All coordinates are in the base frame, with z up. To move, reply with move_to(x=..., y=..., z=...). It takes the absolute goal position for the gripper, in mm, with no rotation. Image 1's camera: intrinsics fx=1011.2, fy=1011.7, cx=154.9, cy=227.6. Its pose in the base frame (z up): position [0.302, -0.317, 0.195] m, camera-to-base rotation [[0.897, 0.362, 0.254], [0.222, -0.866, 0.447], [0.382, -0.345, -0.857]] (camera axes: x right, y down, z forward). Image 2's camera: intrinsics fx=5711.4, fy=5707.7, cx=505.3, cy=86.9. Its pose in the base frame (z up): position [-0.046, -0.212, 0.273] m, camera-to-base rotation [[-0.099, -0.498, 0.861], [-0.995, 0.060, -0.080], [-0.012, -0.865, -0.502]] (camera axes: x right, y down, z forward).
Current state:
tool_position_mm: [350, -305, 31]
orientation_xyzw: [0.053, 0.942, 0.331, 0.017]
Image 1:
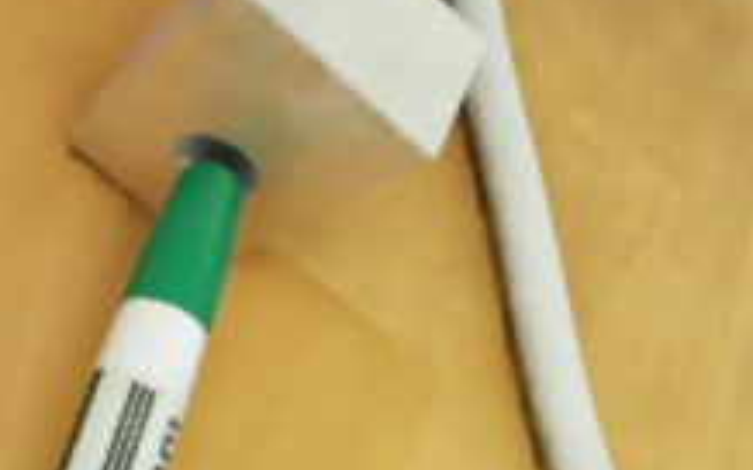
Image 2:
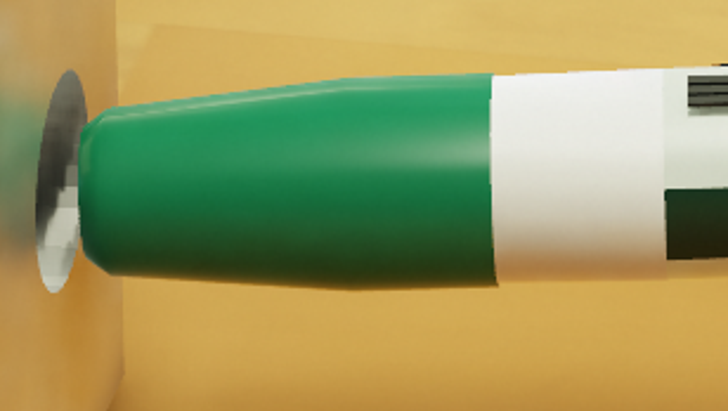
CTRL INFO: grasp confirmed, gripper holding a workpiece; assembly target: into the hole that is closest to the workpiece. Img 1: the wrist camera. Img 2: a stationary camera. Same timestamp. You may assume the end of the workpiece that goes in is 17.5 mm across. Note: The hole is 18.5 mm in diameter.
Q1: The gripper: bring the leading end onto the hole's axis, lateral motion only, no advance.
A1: move_to(x=349, y=-305, z=32)
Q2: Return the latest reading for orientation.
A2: [0.053, 0.942, 0.331, 0.017]
